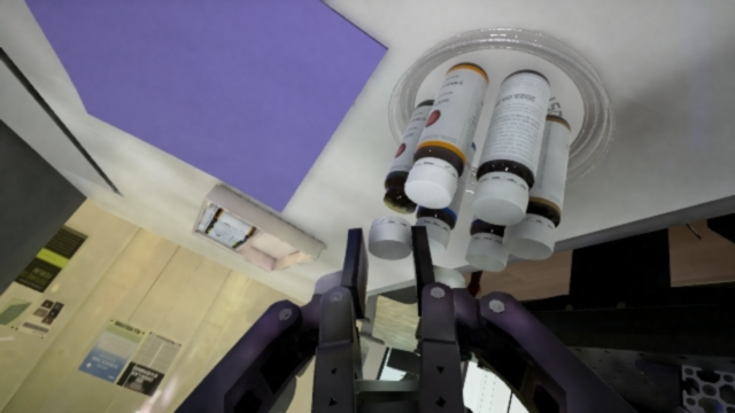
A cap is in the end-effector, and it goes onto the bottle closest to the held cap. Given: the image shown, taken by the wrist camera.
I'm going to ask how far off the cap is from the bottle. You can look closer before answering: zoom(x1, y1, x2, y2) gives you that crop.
zoom(350, 160, 470, 280)
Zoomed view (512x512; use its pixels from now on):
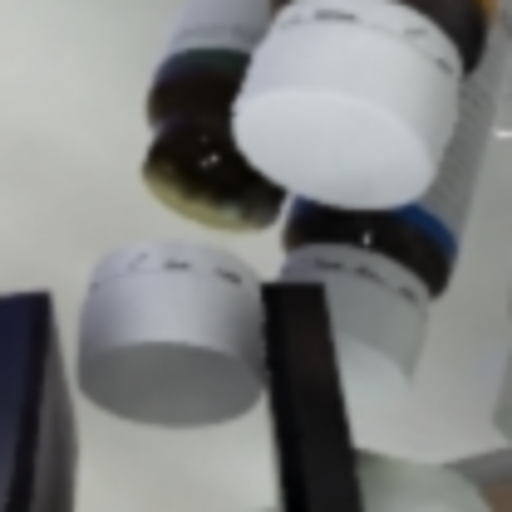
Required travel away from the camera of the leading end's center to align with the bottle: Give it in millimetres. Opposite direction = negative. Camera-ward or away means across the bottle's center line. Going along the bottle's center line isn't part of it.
3
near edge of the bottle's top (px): [223, 158]
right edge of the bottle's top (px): [279, 218]
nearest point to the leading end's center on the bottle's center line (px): [170, 297]
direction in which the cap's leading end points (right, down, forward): [0.10, -0.82, 0.57]
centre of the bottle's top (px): [210, 192]
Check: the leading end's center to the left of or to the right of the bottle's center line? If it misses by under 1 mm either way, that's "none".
none
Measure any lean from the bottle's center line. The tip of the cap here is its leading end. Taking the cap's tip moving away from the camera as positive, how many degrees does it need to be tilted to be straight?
-8°
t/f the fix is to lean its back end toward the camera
false
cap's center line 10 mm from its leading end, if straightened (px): [147, 360]
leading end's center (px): [175, 287]
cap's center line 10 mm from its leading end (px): [170, 361]
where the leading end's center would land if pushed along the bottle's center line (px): [216, 181]
